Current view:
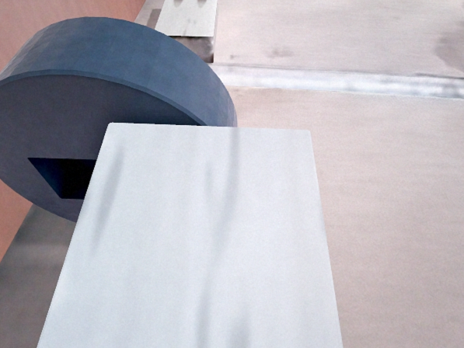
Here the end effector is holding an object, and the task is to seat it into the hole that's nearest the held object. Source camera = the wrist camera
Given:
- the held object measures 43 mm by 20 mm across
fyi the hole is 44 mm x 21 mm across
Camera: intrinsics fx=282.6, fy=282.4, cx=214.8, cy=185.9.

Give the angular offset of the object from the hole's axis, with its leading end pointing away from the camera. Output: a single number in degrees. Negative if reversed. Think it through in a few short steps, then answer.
If it were straight, the object would be seen about 48° from end-on
It's seen about 53° from end-on
Its tail end leans 53 - 48 = 5° farther from the camera, so its leading end points closer to the camera
Answer: -5

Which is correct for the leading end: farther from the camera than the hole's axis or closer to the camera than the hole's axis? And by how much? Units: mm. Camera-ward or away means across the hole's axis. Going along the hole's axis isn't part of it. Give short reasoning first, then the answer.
Leading end at (209, 153), hole at (115, 182)
Gap along the axis ≈ 3.5 mm
Pushed straight in, it lands at (210, 143)
Its miss has a component of 58.7 px closer to the camera
Scale that way ≈ 2.23 px/mm
Offset = 58.7 / 2.23 = 26.3 mm
Answer: Closer, 26.3 mm

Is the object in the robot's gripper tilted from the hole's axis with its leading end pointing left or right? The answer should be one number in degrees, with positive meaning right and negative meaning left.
-1
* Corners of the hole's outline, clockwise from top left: (26, 157), (183, 162), (189, 203), (60, 198)
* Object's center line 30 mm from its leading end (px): (199, 281)
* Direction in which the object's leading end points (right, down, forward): [0.05, -0.86, 0.50]
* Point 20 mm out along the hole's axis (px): (96, 243)
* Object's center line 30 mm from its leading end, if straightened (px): (199, 277)
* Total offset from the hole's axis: 34.7 mm
